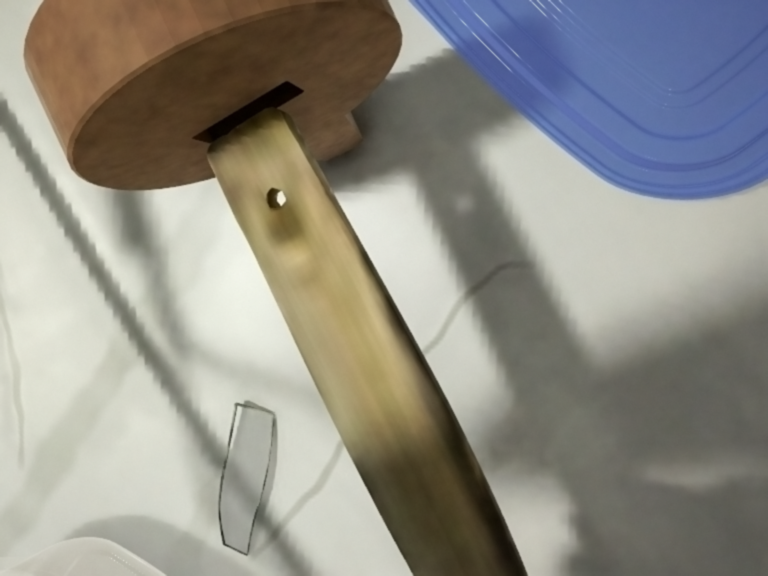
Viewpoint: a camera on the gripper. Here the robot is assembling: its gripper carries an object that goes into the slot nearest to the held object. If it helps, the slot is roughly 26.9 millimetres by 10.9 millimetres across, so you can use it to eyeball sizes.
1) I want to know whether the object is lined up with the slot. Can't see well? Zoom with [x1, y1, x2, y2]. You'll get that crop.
[20, 0, 480, 460]
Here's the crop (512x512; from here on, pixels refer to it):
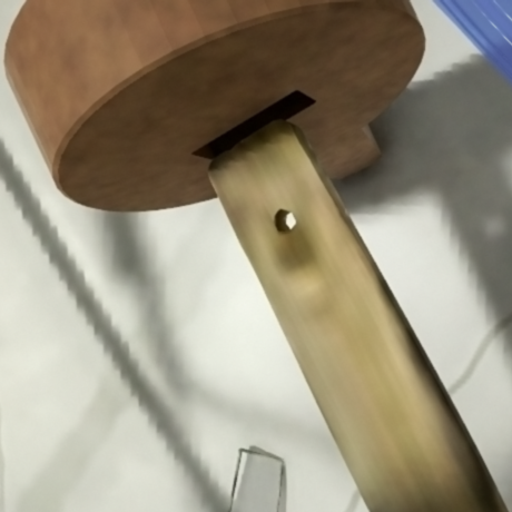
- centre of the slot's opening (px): (254, 127)
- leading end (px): (249, 139)
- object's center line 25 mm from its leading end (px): (299, 246)
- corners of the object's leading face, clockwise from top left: (204, 160), (282, 113), (294, 119), (219, 163)
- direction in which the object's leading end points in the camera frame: [-0.42, -0.91, -0.02]
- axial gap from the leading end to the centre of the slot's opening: 1.8 mm
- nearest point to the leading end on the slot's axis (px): (258, 135)
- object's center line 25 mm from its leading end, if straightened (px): (299, 246)
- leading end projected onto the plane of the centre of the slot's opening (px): (245, 131)
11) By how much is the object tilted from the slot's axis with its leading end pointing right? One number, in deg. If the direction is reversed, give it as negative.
0
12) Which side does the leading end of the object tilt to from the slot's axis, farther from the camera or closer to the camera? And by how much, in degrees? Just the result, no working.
2° closer
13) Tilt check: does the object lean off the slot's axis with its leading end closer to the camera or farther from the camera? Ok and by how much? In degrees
2° closer
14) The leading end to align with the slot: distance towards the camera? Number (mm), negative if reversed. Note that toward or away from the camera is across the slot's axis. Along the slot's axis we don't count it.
+0.4
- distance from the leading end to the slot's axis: 2.0 mm
